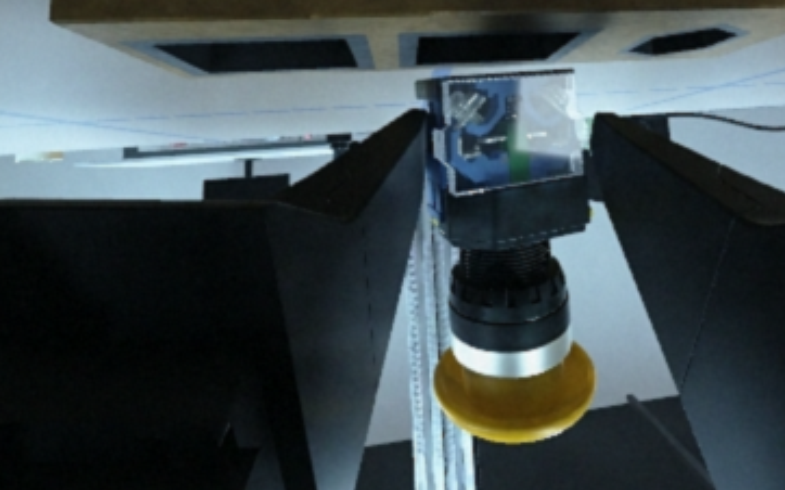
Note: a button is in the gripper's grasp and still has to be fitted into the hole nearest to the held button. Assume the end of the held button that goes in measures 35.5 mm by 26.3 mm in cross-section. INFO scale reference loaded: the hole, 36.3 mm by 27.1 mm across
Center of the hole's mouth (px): (491, 50)
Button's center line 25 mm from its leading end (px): (498, 177)
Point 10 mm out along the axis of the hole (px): (494, 90)
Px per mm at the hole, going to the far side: 1.0
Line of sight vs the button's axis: 89°
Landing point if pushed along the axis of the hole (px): (488, 50)
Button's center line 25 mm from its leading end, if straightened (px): (499, 179)
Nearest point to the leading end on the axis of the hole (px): (493, 74)
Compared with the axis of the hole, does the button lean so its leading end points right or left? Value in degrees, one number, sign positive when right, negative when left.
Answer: 1
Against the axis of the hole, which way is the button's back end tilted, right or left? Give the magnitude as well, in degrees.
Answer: 1° left
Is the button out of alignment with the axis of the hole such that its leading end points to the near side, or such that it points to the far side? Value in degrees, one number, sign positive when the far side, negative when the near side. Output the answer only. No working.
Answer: -10
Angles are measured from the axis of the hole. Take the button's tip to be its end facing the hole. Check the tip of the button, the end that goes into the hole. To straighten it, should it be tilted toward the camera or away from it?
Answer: Away from it
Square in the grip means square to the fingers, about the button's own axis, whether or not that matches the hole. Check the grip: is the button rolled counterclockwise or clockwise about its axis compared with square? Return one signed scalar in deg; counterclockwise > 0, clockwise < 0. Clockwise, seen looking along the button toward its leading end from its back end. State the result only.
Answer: -19
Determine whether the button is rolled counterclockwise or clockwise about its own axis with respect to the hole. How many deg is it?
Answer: 11° clockwise
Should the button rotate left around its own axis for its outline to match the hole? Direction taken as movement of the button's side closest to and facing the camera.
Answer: Yes
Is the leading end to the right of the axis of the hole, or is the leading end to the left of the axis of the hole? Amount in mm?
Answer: 0.6 mm left
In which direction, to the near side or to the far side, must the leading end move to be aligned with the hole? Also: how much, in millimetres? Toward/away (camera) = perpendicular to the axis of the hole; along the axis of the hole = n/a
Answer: Unclear from this view: somewhere between 6.0 mm to the near side and 4.0 mm to the far side. I'd look again from closer, or from another side.
